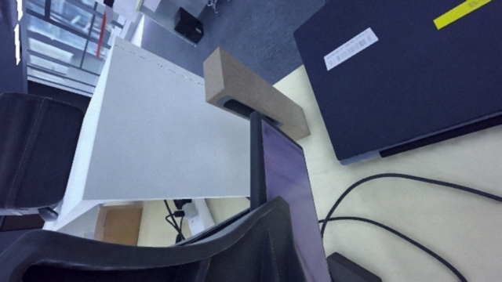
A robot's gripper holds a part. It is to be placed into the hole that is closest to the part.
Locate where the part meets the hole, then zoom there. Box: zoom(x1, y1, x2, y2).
zoom(180, 70, 370, 260)
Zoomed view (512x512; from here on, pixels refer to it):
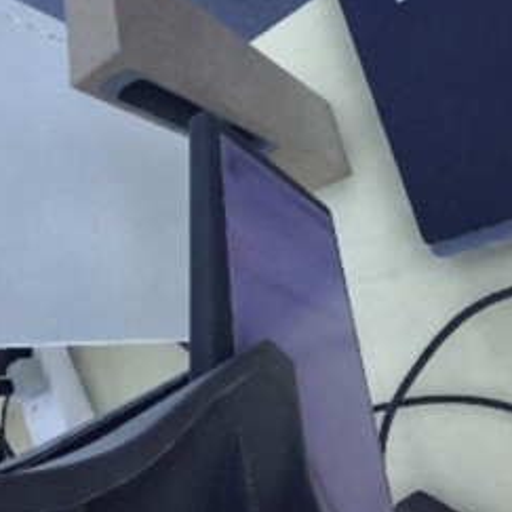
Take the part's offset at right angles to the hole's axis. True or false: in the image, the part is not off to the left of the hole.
True
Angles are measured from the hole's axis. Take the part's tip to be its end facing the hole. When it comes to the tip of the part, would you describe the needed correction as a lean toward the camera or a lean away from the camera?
Toward
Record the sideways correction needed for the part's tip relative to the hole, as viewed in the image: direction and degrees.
Left, 6°
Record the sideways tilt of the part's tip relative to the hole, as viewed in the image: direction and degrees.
Right, 6°
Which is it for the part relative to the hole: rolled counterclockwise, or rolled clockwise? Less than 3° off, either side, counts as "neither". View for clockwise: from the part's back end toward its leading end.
neither
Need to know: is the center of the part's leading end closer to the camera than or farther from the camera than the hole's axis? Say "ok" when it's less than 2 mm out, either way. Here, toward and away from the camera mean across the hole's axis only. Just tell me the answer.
Closer
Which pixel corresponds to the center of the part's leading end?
[267, 166]
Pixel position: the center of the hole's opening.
[202, 123]
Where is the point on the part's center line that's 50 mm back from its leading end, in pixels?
[282, 285]
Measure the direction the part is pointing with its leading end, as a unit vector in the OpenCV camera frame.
[-0.01, -0.80, 0.60]
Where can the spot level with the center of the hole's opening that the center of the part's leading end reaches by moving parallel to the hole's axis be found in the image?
[251, 100]
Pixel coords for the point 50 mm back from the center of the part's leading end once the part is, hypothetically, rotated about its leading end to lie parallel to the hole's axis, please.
[298, 295]
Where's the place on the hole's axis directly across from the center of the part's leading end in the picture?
[215, 187]
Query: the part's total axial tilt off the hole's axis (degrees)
16°
